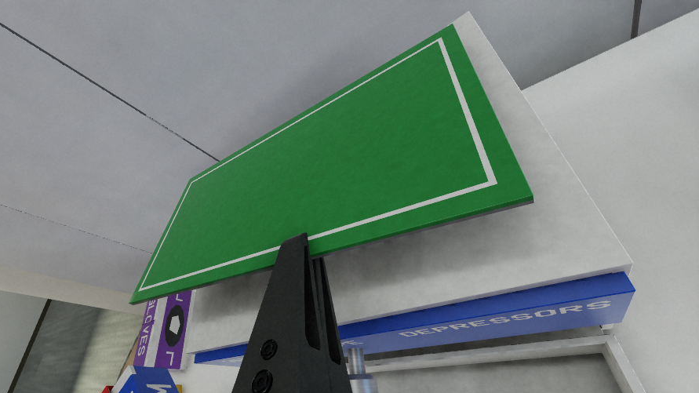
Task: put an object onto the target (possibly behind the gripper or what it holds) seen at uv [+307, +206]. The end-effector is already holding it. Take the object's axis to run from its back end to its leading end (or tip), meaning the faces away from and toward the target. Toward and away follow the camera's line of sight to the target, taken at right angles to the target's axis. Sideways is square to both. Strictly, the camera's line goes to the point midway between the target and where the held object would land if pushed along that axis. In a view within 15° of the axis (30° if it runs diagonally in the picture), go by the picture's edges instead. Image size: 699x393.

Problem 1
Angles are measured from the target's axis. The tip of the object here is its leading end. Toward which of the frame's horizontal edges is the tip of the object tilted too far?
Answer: Toward the bottom edge
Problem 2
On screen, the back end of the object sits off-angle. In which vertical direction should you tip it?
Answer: Down
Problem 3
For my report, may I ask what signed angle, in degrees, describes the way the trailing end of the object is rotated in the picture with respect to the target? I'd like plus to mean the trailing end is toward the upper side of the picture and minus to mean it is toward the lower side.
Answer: +9.8°
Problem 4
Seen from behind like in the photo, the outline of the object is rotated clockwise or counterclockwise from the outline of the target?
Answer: clockwise
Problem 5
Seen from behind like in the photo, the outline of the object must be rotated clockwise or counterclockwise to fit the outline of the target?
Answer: counterclockwise
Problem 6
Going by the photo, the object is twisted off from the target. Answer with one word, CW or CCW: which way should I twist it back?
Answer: CCW
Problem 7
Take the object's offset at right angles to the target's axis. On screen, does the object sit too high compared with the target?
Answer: No
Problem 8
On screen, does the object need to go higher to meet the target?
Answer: Yes
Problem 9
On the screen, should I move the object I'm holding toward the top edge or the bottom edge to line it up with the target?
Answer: top
